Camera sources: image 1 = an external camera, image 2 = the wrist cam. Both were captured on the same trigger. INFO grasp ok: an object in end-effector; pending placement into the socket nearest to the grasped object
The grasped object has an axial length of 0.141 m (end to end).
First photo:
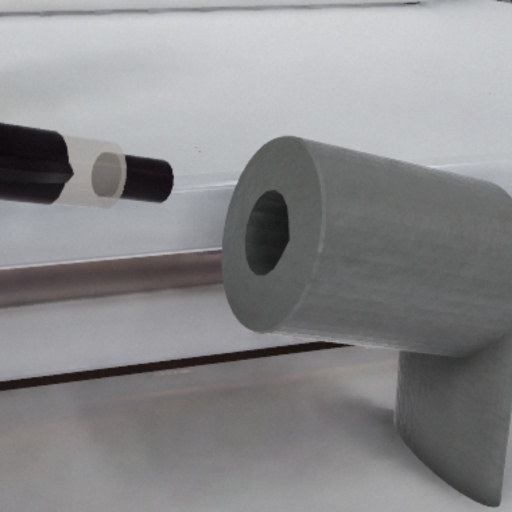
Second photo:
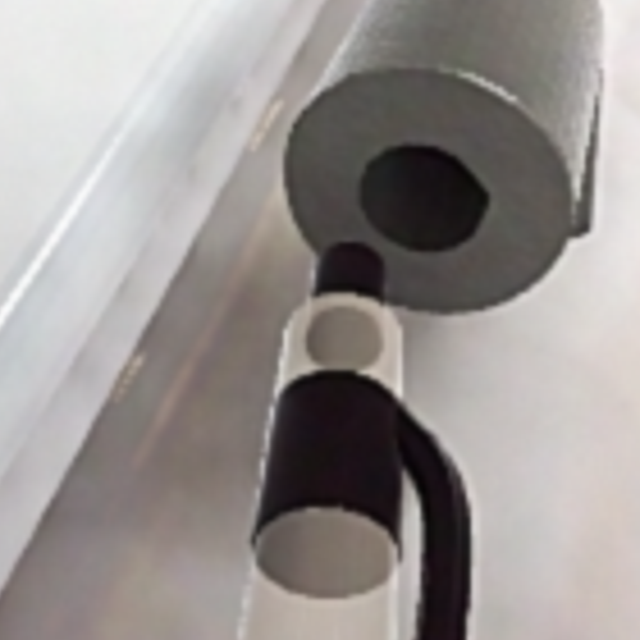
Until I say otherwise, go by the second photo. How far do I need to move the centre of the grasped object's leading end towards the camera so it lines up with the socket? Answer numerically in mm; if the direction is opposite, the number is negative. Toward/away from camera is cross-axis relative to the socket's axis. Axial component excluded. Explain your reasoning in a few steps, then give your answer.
The second photo: leading end at (350, 268), socket at (424, 200)
The first photo: leading end at (162, 181), socket at (267, 233)
Let g be the gap along the axis, d the offset away from the second photo's camera, and s the offset to the right in the second photo
s ≈ -4.5 mm
In the second photo it looks 8.8 mm out along the axis: 0.59 g + 0.81 d + 0.02 s = 8.8
In the first photo it looks 18.2 mm out along the axis: 0.88 g + 0.27 d - 0.4 s = 18.2
Solving: g = 19.7 mm, d = -3.3 mm
Answer: -3.3

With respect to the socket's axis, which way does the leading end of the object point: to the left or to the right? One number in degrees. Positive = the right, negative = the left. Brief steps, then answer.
Leading end at (350, 268)
30 mm back along its center line: (328, 513)
If it were straight, that would be at (249, 503)
The difference has a component of 76.6 px to the right
At about 13.06 px/mm, that's 76.6 / 13.06 = 5.9 mm
Its back end leans asin(5.9 / 30) = 11° that way, so its leading end points to the left
Answer: -11
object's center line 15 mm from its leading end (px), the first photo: (80, 171)
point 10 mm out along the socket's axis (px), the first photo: (214, 224)
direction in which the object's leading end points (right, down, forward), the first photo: [0.81, 0.08, 0.59]
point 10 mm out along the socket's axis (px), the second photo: (404, 252)
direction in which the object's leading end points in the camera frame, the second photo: [0.03, -0.59, 0.80]
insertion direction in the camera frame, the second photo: [0.23, -0.57, 0.79]
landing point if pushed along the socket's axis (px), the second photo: (396, 162)
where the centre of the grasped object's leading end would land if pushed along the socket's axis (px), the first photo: (267, 201)

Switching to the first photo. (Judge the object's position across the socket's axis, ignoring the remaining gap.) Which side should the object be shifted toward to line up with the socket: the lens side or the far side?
the lens side

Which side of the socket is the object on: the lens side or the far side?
the far side

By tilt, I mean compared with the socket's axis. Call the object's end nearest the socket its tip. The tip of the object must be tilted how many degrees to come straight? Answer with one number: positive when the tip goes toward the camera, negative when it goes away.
+11°

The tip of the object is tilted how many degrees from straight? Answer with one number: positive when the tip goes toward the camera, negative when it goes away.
-11°
